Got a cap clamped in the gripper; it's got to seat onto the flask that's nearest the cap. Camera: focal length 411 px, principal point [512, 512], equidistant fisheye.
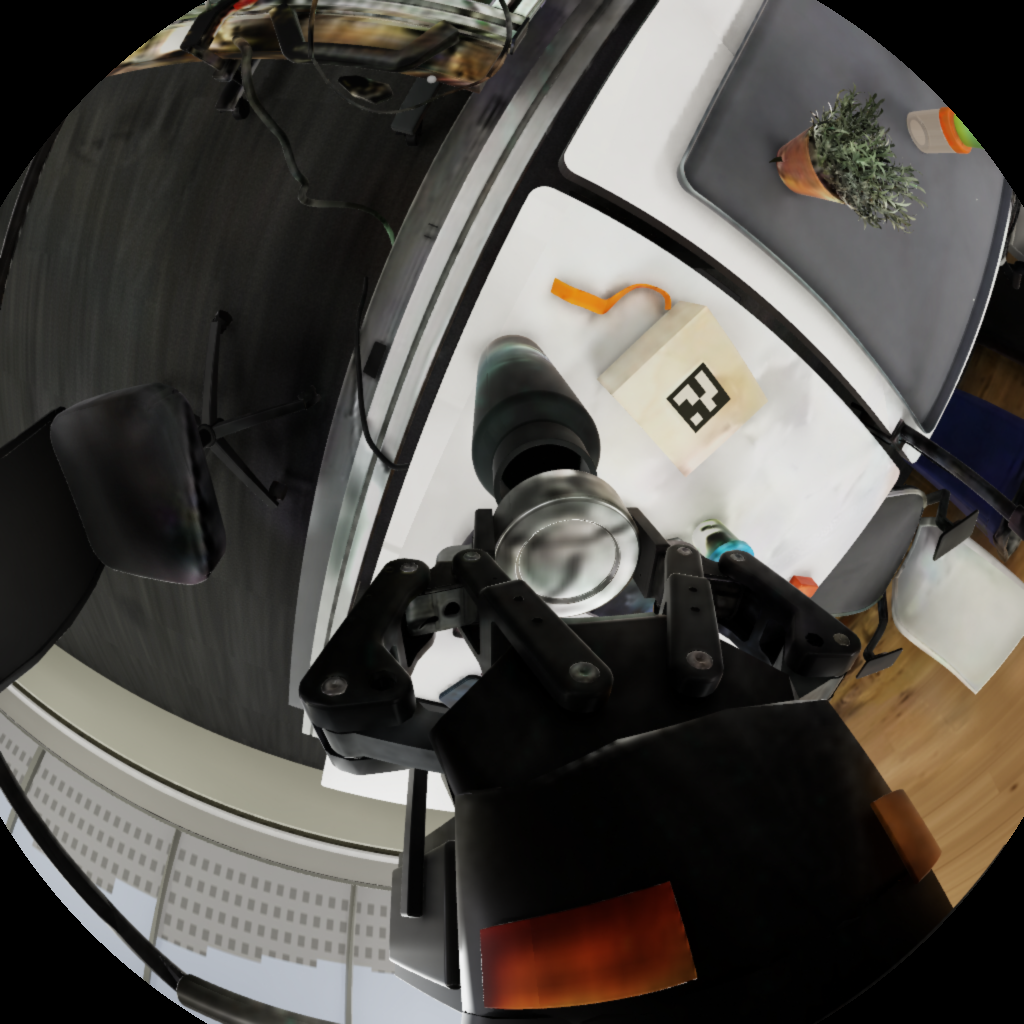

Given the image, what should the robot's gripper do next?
Move the cap 5.2 mm towards the camera. Then guide it straight on.
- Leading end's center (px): [559, 532]
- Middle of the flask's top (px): [546, 487]
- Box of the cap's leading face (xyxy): [489, 468, 625, 584]
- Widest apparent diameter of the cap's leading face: 138 px
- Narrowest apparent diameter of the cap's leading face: 113 px
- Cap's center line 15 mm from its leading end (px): [565, 553]
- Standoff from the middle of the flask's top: 28.7 mm
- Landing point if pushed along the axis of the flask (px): [549, 496]
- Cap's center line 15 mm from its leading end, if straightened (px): [565, 554]
